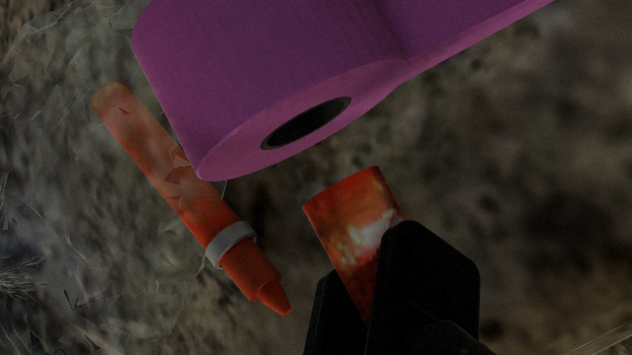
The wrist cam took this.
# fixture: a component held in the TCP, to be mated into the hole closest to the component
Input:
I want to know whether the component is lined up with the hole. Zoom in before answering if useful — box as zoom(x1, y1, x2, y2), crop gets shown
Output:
zoom(190, 30, 430, 270)
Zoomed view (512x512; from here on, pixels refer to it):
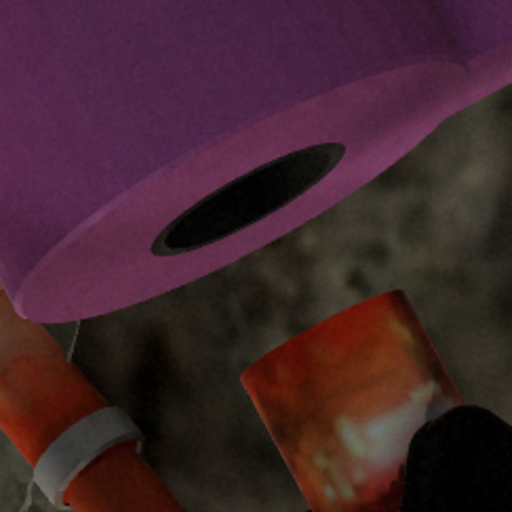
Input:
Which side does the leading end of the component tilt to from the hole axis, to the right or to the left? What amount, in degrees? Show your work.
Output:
Leading end at [321, 335]
10 mm back along its center line: [369, 421]
If it were straight, that would be at [369, 421]
The difference has a component of 0.3 px to the left
At about 9.98 px/mm, that's 0.3 / 9.98 = 0.0 mm
Its tail end leans asin(0.0 / 10) = 0° that way
So: 0°
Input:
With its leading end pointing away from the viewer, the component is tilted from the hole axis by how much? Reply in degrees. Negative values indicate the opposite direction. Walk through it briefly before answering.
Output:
If it were straight, the component would be seen about 83° from end-on
It's seen about 83° from end-on
Its tail end leans 83 - 83 = 0°
So: 0
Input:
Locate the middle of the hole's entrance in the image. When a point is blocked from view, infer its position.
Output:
[248, 201]
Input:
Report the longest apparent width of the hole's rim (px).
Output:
190
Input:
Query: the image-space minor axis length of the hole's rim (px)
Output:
41
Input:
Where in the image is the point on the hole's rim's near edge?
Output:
[237, 181]
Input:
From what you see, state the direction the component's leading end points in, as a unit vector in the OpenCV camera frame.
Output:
[-0.47, -0.87, 0.15]
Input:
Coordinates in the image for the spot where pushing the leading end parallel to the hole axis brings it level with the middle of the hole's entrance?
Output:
[245, 196]
